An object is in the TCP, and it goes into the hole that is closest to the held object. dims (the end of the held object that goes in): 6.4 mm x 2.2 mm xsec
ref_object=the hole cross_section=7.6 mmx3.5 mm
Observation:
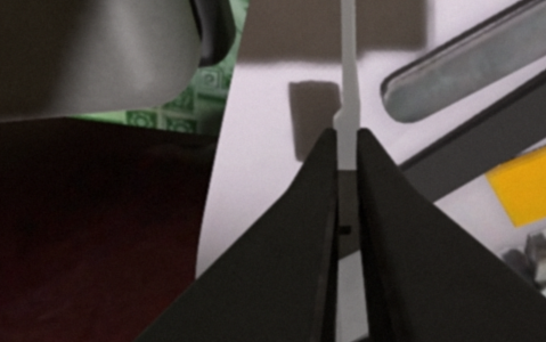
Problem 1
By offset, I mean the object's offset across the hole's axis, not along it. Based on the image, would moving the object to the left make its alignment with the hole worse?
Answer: No
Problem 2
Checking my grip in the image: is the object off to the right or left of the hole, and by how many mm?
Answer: Right, 3.4 mm
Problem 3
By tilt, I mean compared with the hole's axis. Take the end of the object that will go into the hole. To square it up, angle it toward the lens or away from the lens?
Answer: Toward the lens
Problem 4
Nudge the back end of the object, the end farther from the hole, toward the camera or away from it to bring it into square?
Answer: Away from it
